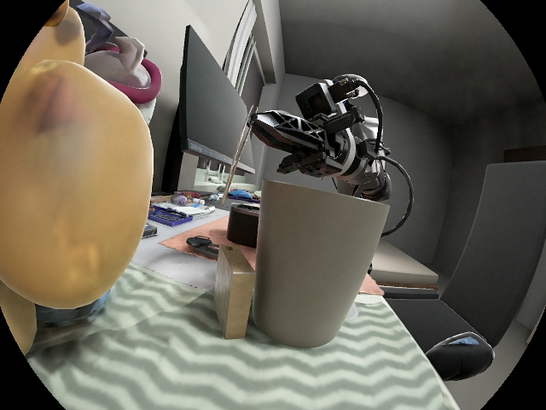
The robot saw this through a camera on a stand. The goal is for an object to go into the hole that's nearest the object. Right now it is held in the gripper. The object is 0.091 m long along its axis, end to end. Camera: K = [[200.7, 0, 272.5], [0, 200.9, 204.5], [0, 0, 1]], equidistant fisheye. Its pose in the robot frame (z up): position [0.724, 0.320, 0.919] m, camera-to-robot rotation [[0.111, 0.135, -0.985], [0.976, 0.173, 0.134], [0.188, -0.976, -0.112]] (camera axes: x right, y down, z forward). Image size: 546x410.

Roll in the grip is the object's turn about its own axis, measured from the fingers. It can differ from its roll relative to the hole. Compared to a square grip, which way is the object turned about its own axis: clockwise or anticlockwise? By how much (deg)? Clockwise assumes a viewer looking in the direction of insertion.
Can't tell exactly from this view: somewhere between 30.0° clockwise and 24.0° anticlockwise. I'd look again from closer, or from another side.
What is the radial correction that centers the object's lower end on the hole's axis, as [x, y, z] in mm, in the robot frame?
[4.5, 9.8, 0.0]
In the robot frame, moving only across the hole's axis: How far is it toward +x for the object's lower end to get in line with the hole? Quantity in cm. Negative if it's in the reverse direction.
0.45
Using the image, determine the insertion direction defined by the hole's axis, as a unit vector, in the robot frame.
[0.00, 0.00, -1.00]
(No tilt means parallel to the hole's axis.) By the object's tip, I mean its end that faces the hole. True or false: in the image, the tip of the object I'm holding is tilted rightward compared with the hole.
False
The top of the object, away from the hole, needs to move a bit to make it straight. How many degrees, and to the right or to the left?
6.5° to the left
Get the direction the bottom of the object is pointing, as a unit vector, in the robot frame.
[0.33, -0.09, -0.94]
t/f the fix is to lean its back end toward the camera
true
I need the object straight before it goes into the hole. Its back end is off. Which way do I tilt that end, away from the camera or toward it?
Toward the camera.
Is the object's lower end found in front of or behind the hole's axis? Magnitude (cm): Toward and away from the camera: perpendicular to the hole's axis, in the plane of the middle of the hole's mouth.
Behind, 0.53 cm
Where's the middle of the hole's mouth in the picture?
[229, 248]
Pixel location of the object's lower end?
[221, 205]
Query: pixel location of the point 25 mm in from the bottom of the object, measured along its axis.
[231, 173]
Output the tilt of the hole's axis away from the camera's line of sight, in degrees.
69.3°
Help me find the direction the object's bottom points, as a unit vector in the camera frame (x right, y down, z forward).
[-0.22, 0.95, -0.23]
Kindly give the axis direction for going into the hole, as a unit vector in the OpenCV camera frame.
[-0.19, 0.98, 0.11]
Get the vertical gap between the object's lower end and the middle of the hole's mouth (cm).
2.86 cm
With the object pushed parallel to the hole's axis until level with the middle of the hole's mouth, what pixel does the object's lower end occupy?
[216, 243]
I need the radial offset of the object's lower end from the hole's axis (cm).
1.08 cm
